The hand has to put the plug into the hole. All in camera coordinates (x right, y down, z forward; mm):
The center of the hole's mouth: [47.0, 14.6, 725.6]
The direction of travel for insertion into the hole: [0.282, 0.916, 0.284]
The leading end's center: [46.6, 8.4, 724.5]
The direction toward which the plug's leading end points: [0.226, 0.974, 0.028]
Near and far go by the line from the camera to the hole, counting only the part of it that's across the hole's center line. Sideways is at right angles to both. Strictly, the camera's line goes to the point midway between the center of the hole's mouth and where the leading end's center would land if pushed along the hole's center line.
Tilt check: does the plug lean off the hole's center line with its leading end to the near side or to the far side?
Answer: Near side

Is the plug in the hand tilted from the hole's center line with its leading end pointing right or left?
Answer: Left

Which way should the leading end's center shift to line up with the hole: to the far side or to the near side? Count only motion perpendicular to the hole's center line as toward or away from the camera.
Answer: Near side

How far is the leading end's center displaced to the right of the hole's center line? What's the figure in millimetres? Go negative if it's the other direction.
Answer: 1
